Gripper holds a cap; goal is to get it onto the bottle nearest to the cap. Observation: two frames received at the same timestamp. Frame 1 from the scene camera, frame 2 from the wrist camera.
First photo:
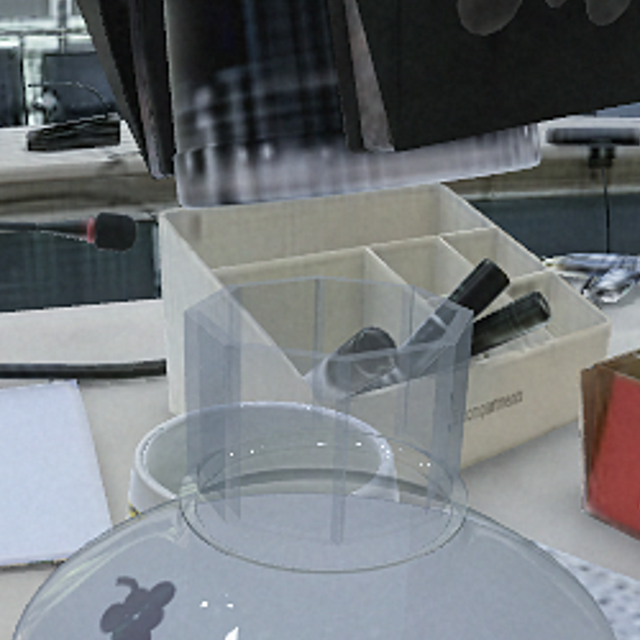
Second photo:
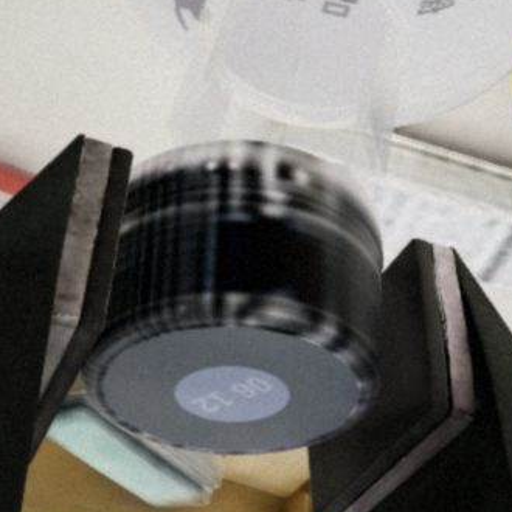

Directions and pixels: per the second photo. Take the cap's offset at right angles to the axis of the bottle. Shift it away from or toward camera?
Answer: Toward

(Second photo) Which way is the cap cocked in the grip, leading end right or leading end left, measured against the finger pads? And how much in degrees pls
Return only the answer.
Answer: right, 1 degree

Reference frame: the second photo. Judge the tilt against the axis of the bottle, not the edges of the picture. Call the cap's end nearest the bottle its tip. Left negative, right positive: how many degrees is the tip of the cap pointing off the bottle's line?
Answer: -10°

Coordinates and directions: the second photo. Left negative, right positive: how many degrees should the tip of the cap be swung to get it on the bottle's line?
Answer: 10°

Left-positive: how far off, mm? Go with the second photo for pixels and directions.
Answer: 1 mm
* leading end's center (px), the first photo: [361, 183]
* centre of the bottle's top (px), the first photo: [331, 310]
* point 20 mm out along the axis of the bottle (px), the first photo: [335, 86]
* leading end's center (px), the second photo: [238, 233]
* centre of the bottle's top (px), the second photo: [274, 152]
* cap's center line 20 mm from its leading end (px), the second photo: [231, 392]
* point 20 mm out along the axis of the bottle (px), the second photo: [237, 288]
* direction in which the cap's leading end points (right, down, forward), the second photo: [-0.01, -0.78, 0.62]
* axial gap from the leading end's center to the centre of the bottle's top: 12 mm
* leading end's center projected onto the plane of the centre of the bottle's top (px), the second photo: [259, 159]
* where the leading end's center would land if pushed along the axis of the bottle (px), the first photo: [357, 309]

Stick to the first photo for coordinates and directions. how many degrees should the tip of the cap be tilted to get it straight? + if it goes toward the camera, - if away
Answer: -6°

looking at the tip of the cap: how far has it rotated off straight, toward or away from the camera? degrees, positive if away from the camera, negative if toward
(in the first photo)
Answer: -6°
